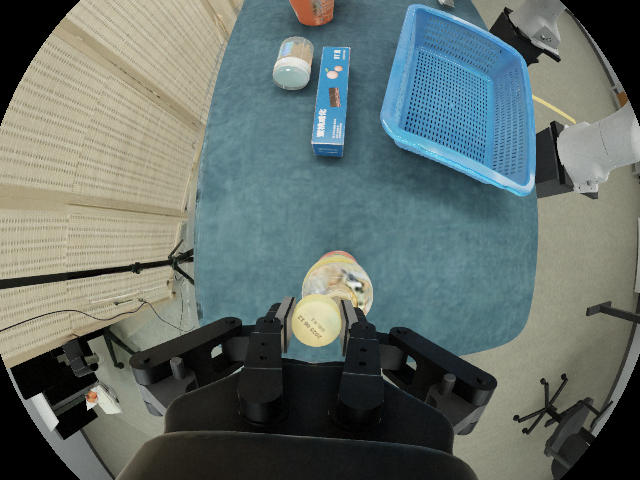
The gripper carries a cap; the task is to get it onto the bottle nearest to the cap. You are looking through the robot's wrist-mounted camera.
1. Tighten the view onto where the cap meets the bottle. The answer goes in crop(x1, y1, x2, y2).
crop(270, 230, 410, 370)
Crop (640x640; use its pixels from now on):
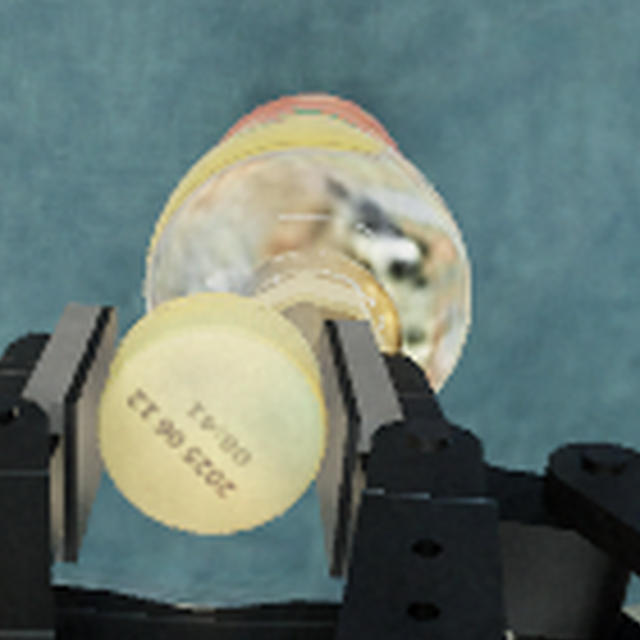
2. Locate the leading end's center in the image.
(214, 394)
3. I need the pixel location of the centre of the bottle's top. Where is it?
(308, 368)
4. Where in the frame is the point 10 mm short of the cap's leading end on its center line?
(212, 418)
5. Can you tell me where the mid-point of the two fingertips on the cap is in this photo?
(214, 392)
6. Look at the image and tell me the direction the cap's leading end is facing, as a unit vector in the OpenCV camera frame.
[0.01, 0.00, 1.00]
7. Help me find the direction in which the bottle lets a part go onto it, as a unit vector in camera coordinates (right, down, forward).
[0.08, 0.00, 1.00]
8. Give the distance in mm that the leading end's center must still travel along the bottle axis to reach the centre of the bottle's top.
15.9 mm
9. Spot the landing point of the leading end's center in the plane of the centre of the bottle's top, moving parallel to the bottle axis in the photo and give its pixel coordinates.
(223, 362)
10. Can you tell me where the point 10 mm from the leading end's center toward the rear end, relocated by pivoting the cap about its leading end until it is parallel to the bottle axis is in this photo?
(207, 418)
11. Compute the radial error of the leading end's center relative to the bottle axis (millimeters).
13.4
